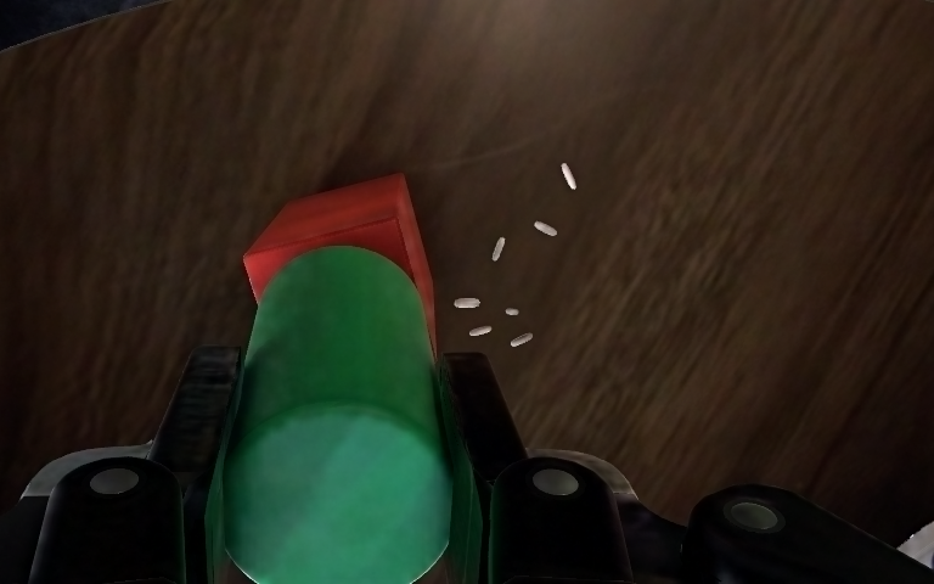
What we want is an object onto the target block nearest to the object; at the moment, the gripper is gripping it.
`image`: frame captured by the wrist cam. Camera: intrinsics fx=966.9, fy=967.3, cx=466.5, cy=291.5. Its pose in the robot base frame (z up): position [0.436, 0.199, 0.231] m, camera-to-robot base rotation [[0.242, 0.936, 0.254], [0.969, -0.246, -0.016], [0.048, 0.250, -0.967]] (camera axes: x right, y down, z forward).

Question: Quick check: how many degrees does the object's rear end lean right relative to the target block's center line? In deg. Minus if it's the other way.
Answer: 6
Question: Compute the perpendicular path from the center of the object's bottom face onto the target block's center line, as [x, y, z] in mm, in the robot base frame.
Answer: [-0.3, -0.4, 0.0]
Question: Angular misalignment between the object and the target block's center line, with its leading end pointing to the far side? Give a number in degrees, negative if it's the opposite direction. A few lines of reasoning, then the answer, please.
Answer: Leading end at (341, 321)
50 mm back along its center line: (340, 473)
If it were straight, that would be at (310, 432)
The difference has a component of 33.6 px to the far side
At about 7.36 px/mm, that's 33.6 / 7.36 = 4.6 mm
Its rear end leans asin(4.6 / 50) = 5° that way, so its leading end points to the near side
Answer: -5
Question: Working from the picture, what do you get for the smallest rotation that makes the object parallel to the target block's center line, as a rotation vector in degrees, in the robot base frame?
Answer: [2, -7, 0]
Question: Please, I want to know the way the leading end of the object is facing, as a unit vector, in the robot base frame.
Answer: [-0.13, -0.04, -0.99]
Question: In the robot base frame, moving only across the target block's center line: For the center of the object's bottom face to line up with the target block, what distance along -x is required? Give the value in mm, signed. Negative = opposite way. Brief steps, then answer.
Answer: Move right ≈ -0.5 mm, along [0.51, 0.86, 0.00]
Move to the far side ≈ 0.0 mm, along [0.86, -0.51, 0.00]
x: -0.5 × 0.51 + 0.0 × 0.86 = -0.3 mm
Answer: 0.3
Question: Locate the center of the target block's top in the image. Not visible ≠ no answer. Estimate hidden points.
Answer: (341, 311)
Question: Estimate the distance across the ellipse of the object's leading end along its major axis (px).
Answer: 167 px
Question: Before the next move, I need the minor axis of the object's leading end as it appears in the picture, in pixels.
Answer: 150 px
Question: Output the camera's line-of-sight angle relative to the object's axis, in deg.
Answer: 23°
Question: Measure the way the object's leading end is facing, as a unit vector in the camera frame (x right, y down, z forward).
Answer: [-0.12, -0.36, 0.93]
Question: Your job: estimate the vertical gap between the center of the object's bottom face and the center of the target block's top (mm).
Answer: 5.8 mm
